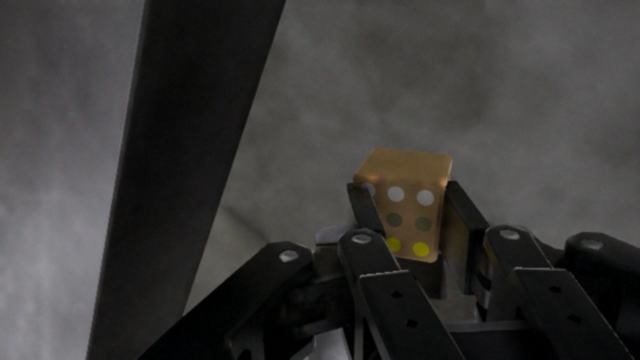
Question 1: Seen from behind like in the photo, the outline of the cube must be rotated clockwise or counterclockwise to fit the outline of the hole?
counterclockwise
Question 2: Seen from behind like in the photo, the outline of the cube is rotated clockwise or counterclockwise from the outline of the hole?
clockwise
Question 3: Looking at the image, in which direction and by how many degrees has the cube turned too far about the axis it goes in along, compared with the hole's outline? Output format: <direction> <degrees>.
clockwise 8
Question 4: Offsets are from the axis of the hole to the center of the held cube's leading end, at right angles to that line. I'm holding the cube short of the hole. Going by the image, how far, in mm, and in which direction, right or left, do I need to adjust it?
1.8 mm, right
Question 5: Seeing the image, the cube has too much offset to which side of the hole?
The left
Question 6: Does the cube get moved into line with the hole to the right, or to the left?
right
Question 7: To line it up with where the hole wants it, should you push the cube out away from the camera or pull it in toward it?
Push out
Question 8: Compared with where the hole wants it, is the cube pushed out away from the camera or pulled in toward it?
Pulled in
